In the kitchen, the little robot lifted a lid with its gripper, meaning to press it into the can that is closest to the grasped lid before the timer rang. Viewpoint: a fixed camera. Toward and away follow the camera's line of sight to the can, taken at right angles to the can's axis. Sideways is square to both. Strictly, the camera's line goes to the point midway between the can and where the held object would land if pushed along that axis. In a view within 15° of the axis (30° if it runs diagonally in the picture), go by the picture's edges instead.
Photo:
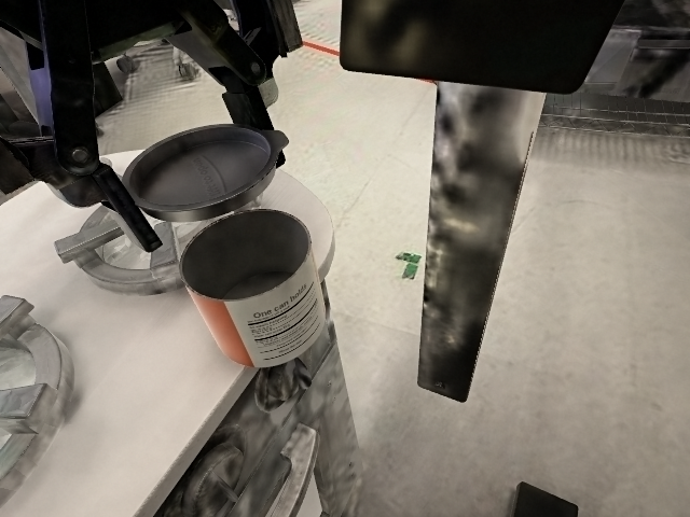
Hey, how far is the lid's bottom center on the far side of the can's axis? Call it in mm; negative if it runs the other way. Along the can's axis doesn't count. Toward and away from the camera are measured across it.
+10.0
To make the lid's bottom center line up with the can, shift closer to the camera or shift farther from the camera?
closer
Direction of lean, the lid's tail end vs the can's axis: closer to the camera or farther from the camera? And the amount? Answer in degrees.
closer, 1°
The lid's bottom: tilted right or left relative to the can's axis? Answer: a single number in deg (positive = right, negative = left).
0
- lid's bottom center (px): (207, 177)
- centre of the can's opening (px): (246, 250)
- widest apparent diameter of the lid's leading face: 143 px
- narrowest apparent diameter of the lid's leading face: 73 px
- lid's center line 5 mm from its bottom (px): (203, 167)
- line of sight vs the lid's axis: 60°
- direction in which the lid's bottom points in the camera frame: [0.10, 0.70, 0.71]
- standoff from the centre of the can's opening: 38.1 mm
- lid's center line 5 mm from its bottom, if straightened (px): (203, 167)
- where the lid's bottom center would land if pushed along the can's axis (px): (232, 241)
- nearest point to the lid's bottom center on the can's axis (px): (221, 185)
